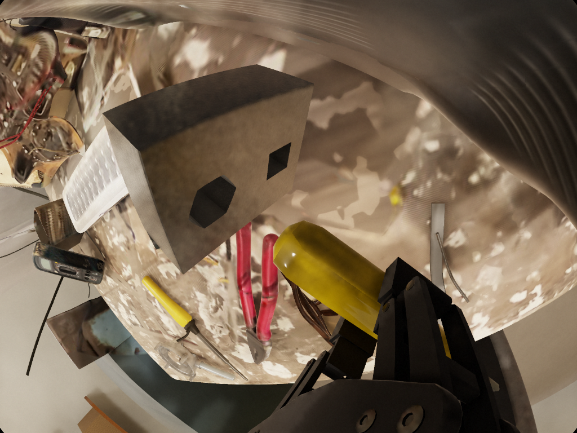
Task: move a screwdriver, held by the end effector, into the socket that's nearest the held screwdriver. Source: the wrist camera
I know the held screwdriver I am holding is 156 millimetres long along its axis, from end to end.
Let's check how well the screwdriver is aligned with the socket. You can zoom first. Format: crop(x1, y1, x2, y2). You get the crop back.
crop(130, 80, 400, 350)
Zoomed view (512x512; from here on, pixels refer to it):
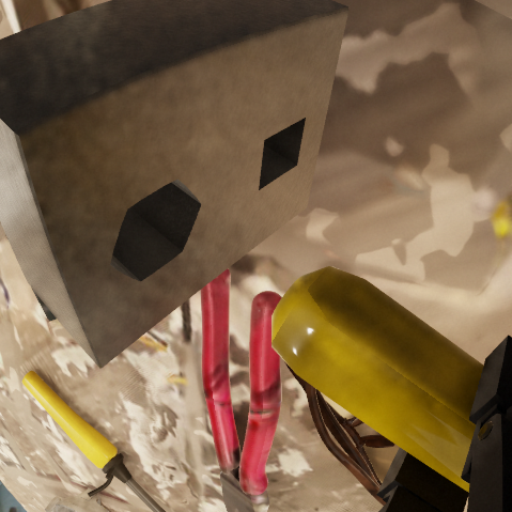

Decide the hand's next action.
Tilt the screwdriver's back end 8.5° to the near side, pivoting on its leading end. Shift the screwdriver 6.7 mm toward the bottom of the picture and 6.2 mm to the near side. Then guide it straight in.

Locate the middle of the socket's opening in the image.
[157, 232]

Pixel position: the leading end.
[287, 296]

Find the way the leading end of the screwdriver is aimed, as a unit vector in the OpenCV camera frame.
[-0.80, -0.57, 0.18]

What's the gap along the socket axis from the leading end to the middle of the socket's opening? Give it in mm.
32.6 mm

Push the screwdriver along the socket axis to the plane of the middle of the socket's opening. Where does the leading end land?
[186, 219]
